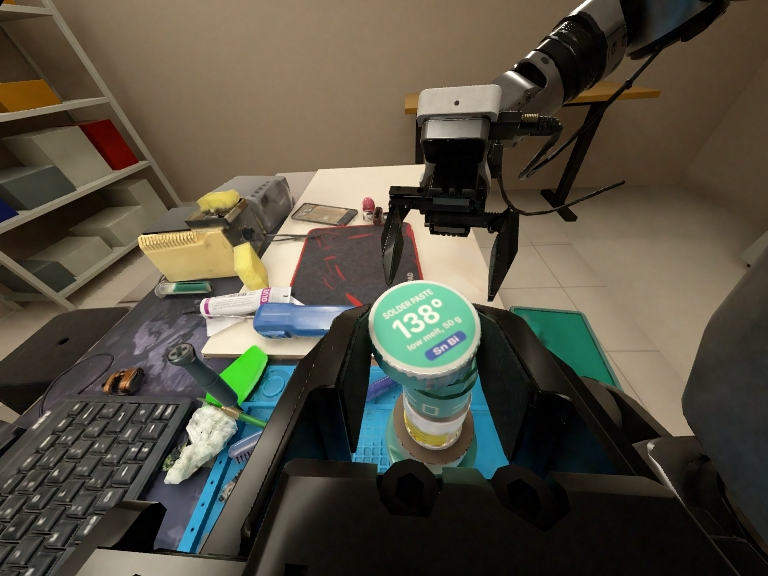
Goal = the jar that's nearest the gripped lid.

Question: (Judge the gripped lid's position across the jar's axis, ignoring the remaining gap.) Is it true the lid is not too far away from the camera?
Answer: Yes
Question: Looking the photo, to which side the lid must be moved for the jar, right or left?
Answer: Right
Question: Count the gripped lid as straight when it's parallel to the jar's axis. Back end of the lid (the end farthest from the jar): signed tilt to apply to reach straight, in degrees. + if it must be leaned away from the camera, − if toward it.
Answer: 5°
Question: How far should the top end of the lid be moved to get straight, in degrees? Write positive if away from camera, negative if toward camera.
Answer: +5°
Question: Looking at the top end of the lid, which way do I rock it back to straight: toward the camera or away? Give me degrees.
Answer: Away from the camera, 5°
